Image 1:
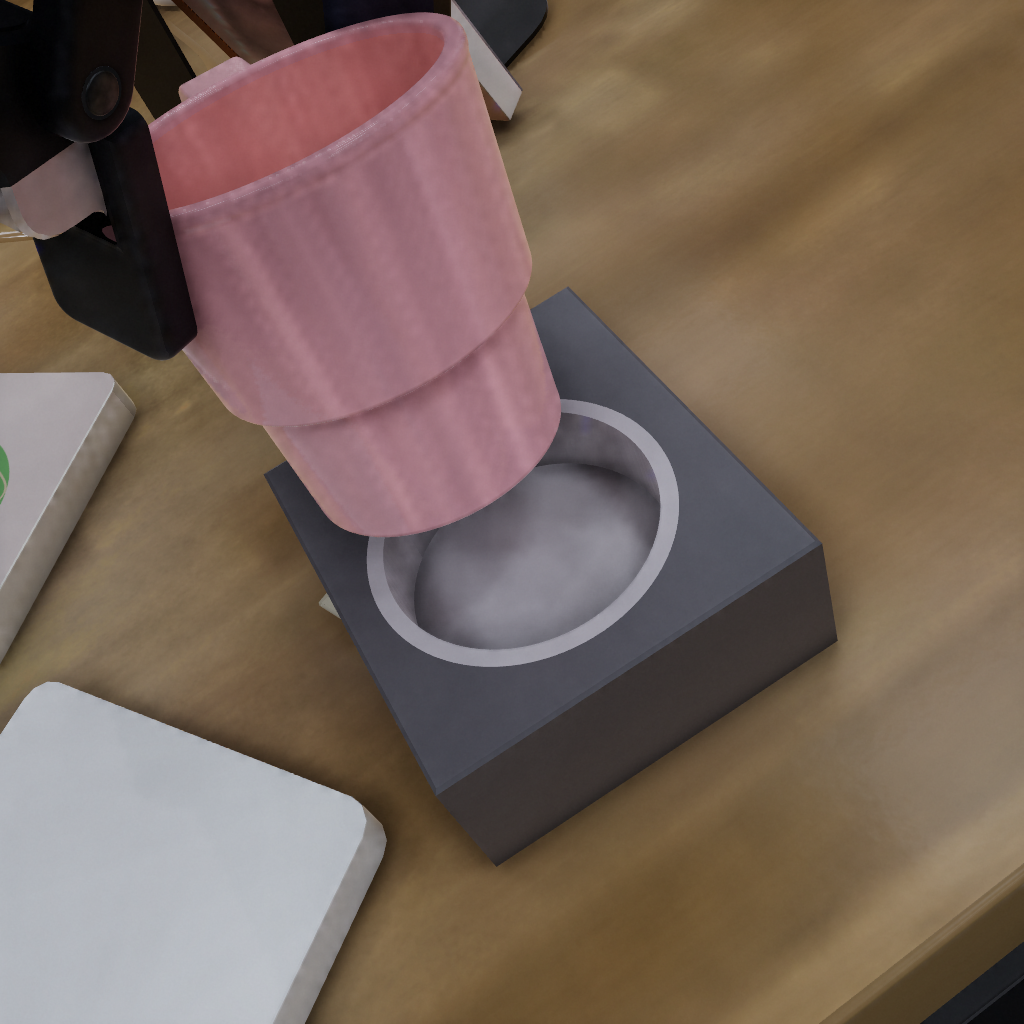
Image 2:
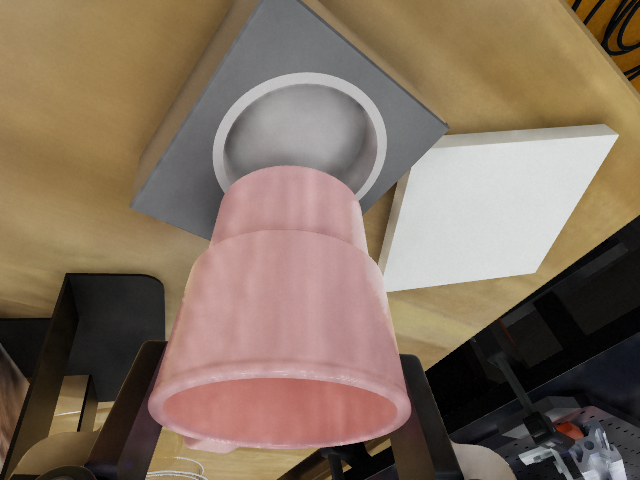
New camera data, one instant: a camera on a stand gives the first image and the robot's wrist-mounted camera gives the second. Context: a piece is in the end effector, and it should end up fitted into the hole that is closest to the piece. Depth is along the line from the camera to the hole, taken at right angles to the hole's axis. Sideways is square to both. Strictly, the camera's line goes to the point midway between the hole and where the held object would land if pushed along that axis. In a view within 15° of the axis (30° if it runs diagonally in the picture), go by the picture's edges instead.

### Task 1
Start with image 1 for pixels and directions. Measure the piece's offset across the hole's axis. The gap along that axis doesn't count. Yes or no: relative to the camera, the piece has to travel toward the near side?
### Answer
Yes

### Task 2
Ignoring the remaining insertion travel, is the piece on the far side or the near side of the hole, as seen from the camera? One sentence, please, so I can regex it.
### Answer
It is on the far side.

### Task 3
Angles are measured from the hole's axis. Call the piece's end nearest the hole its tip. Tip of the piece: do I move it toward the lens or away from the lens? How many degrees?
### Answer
Away from the lens, 13°

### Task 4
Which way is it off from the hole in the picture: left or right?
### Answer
Left

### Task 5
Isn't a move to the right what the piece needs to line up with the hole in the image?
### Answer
Yes
